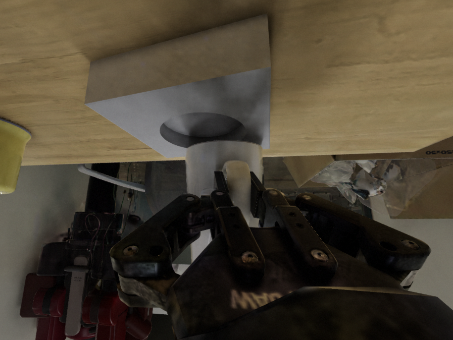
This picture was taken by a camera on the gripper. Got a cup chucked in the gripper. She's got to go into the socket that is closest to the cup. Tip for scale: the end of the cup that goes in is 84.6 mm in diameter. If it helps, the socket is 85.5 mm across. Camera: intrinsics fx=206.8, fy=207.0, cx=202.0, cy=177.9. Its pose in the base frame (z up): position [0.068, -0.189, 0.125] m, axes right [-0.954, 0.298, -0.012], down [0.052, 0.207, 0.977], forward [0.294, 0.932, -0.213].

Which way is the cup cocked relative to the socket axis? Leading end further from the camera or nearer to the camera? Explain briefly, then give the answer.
If it were straight, the cup would be seen about 70° from end-on
It's seen about 76° from end-on
Its back end leans 76 - 70 = 6° further from the camera, so its leading end points nearer to the camera
Answer: Nearer
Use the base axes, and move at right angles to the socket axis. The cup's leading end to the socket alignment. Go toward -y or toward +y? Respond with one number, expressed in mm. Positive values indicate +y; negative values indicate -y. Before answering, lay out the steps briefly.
Move to the right ≈ -21.2 mm, along [-0.97, 0.25, 0.00]
Move further from the camera ≈ -23.4 mm, along [0.25, 0.97, 0.00]
y: -21.2 × 0.25 + -23.4 × 0.97 = -28.0 mm
Answer: -28.0
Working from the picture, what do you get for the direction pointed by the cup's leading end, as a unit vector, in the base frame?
[-0.01, -0.10, -0.99]
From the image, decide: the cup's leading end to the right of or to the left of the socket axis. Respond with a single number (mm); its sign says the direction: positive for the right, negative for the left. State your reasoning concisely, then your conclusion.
Leading end at (223, 150), socket at (202, 134)
Gap along the axis ≈ 8.8 mm
Pushed straight in, it lands at (223, 143)
Its miss has a component of 20.2 px to the right
Scale that way ≈ 0.95 px/mm
Offset = 20.2 / 0.95 = 21.3 mm
Answer: +21.3
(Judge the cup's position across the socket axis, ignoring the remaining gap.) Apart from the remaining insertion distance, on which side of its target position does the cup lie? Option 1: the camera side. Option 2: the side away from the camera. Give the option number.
2
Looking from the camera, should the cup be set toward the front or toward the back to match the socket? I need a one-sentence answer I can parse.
It should be set toward the front.
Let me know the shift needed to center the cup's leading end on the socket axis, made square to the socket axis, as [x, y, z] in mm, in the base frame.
[14.8, -27.9, 0.0]
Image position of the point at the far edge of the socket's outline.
(204, 149)
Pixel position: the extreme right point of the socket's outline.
(245, 134)
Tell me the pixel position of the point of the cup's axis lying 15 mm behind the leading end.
(223, 164)
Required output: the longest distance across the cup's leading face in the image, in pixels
78 px
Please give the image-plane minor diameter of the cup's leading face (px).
19 px
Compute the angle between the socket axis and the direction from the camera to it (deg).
66 deg
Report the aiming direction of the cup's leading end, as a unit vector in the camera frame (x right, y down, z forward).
[-0.01, -0.99, 0.11]
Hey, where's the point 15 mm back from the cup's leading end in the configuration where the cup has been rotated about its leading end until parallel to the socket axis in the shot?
(223, 164)
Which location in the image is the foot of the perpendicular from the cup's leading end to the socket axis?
(202, 143)
